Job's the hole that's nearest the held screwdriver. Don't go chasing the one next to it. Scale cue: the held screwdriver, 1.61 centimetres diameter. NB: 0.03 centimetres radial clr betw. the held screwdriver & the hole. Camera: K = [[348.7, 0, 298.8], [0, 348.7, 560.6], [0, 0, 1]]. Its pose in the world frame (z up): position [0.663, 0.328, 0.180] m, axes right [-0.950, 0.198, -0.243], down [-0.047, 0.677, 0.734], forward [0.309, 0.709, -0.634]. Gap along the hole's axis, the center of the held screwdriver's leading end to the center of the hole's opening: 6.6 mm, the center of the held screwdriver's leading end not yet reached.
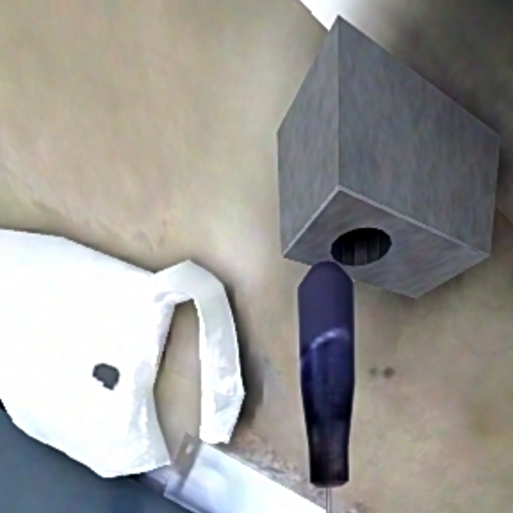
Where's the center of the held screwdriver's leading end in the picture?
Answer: [325, 272]
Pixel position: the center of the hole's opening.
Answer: [360, 248]
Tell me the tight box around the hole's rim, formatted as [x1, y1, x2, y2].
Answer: [330, 227, 391, 266]
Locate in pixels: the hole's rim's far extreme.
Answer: [359, 266]
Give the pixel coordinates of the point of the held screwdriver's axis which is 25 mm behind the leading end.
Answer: [326, 371]
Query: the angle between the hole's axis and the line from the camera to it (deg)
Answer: 62
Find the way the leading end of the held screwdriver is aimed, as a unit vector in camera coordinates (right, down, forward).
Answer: [-0.03, -0.99, -0.16]
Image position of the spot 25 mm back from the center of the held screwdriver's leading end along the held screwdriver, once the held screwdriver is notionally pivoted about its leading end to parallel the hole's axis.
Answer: [326, 373]
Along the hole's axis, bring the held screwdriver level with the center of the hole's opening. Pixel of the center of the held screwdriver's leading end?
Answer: [325, 244]
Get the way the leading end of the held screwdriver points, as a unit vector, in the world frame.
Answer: [0.02, -0.79, -0.62]
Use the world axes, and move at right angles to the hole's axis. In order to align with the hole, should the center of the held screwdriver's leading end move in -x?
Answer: Yes
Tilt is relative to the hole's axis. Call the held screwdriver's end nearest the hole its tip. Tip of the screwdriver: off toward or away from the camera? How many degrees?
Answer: Away, 4°
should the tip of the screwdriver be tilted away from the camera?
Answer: no
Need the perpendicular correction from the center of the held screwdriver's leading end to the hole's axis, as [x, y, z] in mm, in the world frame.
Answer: [-8.7, 3.0, -4.4]
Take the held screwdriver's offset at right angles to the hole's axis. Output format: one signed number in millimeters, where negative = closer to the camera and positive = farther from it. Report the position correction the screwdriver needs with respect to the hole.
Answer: 4
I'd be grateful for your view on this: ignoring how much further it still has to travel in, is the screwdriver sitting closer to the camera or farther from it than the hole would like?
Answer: closer
